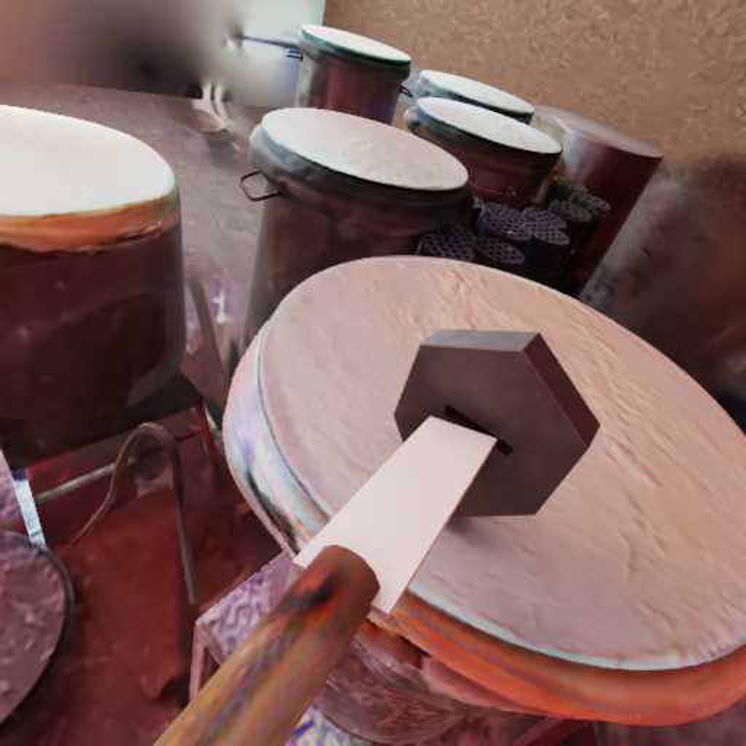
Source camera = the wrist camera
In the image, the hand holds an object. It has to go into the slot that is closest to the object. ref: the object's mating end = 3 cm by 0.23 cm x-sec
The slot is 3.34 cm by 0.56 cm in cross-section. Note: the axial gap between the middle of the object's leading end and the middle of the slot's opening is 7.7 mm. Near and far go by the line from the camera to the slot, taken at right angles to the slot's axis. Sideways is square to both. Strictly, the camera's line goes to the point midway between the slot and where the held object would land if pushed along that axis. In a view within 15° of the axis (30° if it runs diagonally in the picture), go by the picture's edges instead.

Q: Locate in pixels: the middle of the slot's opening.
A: (477, 430)
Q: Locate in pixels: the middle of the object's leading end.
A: (462, 428)
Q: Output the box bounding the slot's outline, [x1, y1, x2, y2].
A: [443, 404, 514, 457]
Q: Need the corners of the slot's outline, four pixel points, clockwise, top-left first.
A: (447, 404), (514, 448), (508, 457), (443, 413)
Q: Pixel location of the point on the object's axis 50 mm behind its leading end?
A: (411, 496)
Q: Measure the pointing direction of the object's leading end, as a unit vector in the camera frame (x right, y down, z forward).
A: [0.49, -0.36, 0.79]
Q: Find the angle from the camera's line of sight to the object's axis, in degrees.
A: 35°
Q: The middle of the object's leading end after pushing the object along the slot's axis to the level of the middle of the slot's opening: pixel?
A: (470, 420)
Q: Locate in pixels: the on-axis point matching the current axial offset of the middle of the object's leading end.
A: (469, 439)
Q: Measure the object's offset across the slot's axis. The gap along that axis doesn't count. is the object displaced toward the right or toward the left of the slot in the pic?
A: toward the left
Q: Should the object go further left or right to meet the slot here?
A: right
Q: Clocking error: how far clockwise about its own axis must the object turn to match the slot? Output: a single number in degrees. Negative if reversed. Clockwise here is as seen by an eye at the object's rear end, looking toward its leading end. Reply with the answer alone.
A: 15
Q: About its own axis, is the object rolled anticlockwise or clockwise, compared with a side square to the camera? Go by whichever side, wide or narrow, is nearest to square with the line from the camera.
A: Anticlockwise
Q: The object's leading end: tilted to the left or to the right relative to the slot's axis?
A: Left
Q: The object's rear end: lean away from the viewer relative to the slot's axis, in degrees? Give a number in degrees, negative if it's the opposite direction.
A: -7
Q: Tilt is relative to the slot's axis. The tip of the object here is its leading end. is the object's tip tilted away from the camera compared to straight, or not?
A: yes
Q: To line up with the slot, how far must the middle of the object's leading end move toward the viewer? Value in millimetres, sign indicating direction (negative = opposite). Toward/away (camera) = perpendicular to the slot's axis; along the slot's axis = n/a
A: -2
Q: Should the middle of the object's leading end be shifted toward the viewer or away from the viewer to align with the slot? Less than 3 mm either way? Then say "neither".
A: neither
